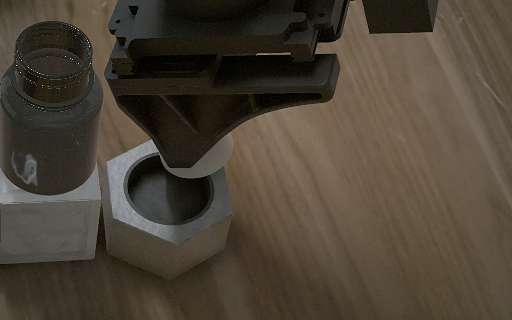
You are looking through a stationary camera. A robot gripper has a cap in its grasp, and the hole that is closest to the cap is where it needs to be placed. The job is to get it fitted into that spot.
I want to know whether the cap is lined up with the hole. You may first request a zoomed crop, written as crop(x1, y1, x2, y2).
crop(90, 50, 310, 270)
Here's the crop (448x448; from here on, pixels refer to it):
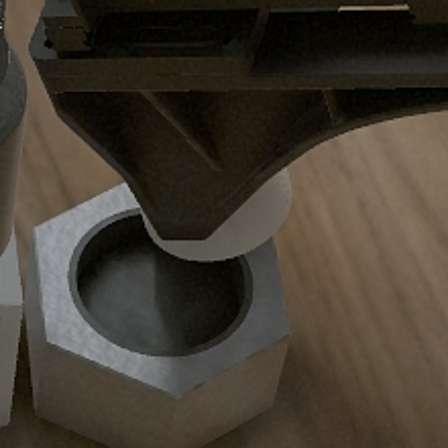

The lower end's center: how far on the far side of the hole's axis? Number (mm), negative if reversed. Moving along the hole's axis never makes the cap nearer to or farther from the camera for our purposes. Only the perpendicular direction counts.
+20.4

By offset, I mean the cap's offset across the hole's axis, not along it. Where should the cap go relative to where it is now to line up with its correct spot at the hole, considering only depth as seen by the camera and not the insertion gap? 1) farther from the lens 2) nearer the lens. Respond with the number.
2

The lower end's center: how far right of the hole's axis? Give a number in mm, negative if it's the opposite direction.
+10.2
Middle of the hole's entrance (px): (161, 280)
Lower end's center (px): (218, 204)
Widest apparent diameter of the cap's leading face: 151 px
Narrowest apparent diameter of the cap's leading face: 108 px
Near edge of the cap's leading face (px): (206, 261)
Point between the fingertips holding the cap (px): (206, 175)
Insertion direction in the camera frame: [-0.16, 0.61, 0.78]
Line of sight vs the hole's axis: 36.8°
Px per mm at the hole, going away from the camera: 3.3
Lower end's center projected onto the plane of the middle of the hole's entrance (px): (214, 224)
